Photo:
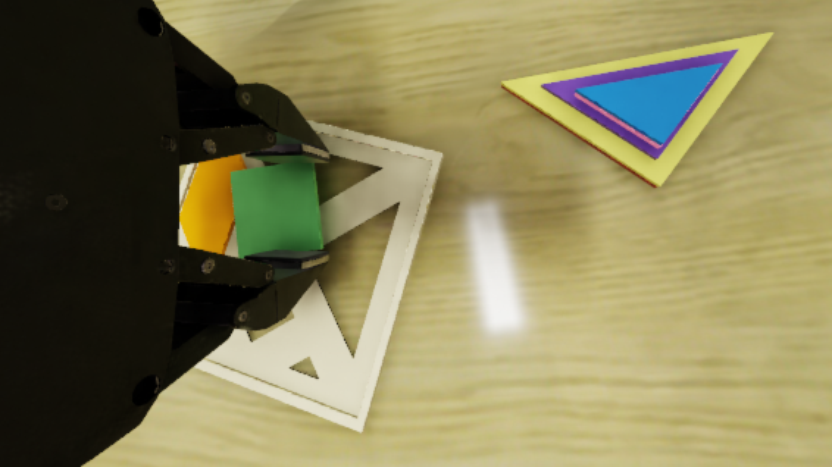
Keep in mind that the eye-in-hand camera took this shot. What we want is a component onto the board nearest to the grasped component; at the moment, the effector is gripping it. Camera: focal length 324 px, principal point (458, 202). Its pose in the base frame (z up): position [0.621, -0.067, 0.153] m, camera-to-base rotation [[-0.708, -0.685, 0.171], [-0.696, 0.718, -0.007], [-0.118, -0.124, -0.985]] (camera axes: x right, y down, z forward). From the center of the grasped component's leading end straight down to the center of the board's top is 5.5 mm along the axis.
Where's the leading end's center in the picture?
(277, 209)
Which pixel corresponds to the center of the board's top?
(281, 248)
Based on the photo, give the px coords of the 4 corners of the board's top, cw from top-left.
(217, 107), (433, 161), (359, 417), (136, 331)
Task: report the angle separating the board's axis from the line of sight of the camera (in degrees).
35.2°
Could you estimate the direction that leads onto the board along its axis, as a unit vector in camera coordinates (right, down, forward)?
[0.12, 0.12, 0.99]
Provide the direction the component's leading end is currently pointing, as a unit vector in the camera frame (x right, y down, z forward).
[0.12, 0.02, 0.99]
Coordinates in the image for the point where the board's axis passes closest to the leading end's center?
(274, 248)
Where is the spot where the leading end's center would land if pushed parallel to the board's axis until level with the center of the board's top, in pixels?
(285, 210)
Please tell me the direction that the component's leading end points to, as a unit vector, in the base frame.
[0.07, -0.08, -0.99]
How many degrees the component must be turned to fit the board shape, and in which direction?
22.1° clockwise
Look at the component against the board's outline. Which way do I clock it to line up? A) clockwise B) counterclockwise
A
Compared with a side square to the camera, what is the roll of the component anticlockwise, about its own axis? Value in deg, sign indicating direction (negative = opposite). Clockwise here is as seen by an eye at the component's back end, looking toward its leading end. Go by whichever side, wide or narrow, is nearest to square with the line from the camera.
+7.1
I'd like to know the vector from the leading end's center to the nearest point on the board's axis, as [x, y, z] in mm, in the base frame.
[-12.8, 13.6, 0.0]
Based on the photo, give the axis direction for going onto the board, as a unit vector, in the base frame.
[0.00, 0.00, -1.00]
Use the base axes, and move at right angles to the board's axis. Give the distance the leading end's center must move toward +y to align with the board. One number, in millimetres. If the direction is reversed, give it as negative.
+14
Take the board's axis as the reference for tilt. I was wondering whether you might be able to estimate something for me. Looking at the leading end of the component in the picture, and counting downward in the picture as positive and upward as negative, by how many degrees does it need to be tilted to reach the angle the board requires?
+6.0°
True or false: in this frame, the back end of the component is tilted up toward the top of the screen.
False
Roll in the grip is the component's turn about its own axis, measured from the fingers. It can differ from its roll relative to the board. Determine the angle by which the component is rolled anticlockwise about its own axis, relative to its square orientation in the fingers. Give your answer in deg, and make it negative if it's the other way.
+7.6
